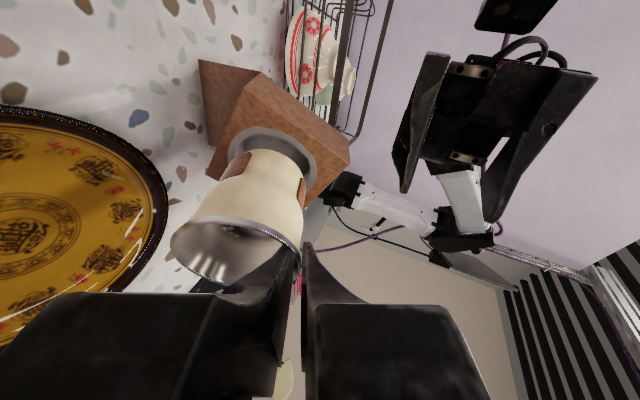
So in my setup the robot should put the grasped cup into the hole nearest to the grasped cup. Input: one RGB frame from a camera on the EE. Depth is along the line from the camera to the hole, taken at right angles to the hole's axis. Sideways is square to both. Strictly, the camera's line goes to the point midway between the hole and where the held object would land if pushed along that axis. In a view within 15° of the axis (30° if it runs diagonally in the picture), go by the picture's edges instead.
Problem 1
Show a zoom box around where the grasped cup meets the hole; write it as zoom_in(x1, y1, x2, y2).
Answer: zoom_in(130, 80, 340, 290)
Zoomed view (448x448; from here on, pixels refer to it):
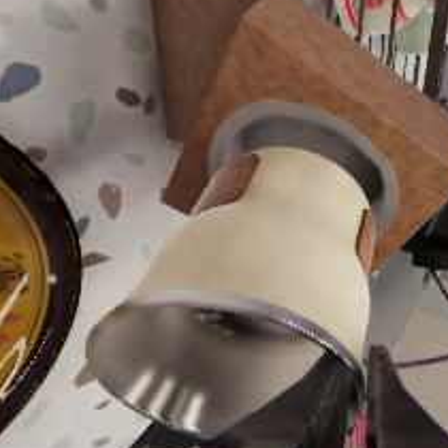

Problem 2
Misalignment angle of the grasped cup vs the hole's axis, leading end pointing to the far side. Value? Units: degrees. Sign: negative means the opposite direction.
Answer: 0

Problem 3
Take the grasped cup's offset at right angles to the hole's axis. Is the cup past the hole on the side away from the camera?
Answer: Yes

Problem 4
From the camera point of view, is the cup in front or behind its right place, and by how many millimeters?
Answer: Behind, 4.1 mm

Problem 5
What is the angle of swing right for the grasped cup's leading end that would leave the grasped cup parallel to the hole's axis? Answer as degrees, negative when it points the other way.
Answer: 1

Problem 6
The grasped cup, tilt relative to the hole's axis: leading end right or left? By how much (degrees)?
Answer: 1° left

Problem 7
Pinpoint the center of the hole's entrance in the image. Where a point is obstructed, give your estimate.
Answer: (304, 189)

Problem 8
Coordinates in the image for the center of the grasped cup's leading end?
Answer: (296, 212)

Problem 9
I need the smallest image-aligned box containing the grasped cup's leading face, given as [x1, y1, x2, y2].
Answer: [220, 145, 371, 265]

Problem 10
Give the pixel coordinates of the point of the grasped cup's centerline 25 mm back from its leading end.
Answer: (282, 252)

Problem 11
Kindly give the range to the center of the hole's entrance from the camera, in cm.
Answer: 20.1 cm

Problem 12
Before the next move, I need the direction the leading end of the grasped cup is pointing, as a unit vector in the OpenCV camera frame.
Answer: [0.05, -0.68, 0.73]

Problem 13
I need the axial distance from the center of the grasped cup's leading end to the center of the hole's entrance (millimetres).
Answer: 11.7

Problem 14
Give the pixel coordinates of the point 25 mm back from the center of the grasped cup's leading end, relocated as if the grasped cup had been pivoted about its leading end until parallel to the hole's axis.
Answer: (281, 251)

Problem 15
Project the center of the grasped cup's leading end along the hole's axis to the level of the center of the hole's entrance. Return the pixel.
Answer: (303, 196)
